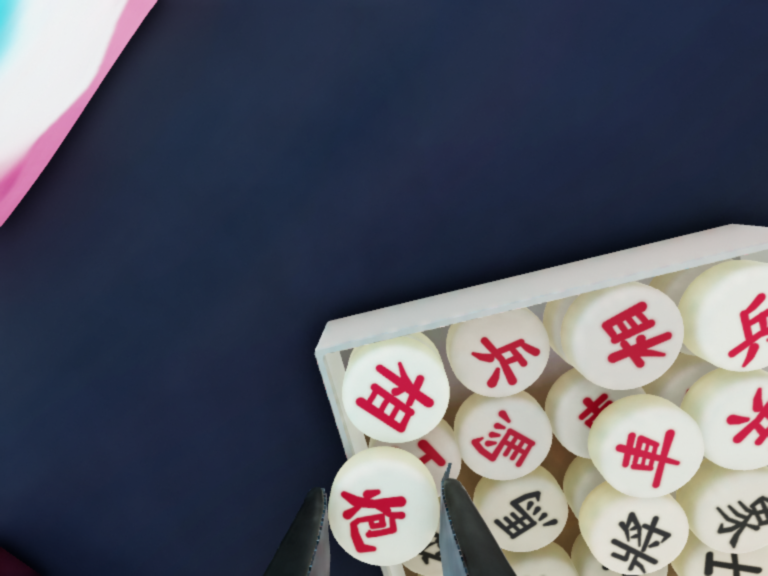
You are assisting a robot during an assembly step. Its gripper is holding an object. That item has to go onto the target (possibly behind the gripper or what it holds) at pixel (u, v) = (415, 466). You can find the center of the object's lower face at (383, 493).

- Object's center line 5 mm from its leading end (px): (383, 505)
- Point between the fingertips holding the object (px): (384, 500)
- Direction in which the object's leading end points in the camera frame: [0.00, -0.09, 1.00]
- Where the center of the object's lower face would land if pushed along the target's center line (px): (383, 466)

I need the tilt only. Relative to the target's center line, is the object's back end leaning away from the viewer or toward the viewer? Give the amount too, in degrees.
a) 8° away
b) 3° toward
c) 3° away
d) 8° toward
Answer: d

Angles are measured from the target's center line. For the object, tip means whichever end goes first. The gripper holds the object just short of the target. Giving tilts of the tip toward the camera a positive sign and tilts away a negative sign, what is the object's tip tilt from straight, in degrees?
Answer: -8°
